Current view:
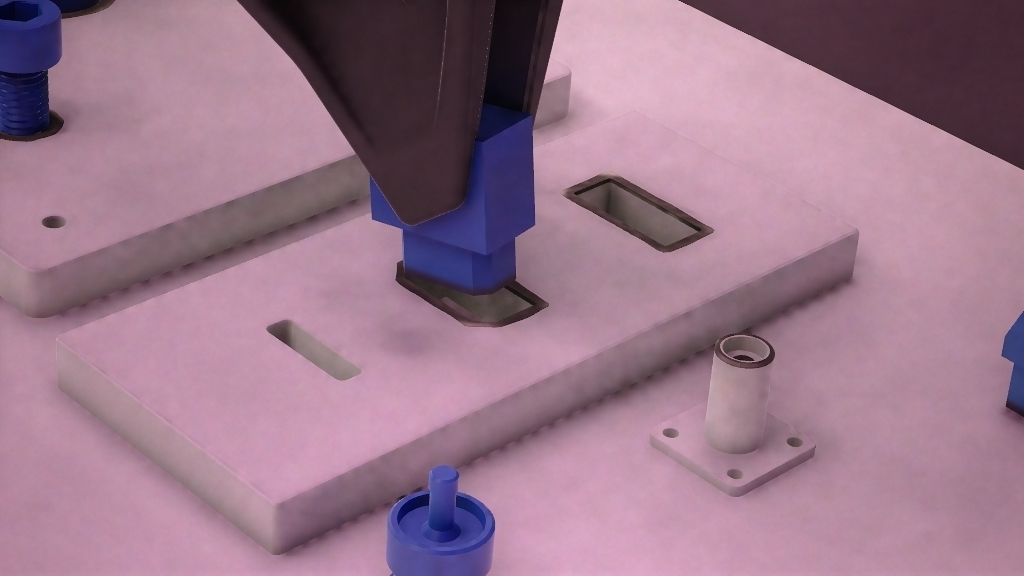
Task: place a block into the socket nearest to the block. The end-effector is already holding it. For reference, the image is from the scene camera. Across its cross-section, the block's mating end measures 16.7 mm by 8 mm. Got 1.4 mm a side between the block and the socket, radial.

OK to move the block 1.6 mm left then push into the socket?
Not yet. That move goes the wrong way. Tilt the block's top 5° right and 4° closer to the camera, pivoting on its lower end. Twist it 11° clockwise, as seen from its top. Shift the block 1.6 mm right. Then slide it straight in.

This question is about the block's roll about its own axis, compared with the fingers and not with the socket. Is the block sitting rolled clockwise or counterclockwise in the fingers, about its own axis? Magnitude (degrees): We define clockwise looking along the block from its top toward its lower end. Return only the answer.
1° clockwise
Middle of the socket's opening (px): (465, 287)
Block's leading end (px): (455, 274)
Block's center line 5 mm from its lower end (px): (454, 244)
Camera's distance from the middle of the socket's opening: 37.3 cm
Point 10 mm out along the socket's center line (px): (469, 229)
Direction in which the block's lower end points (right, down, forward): [0.02, 0.89, 0.46]
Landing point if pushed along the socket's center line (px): (454, 283)
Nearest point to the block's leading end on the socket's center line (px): (466, 278)
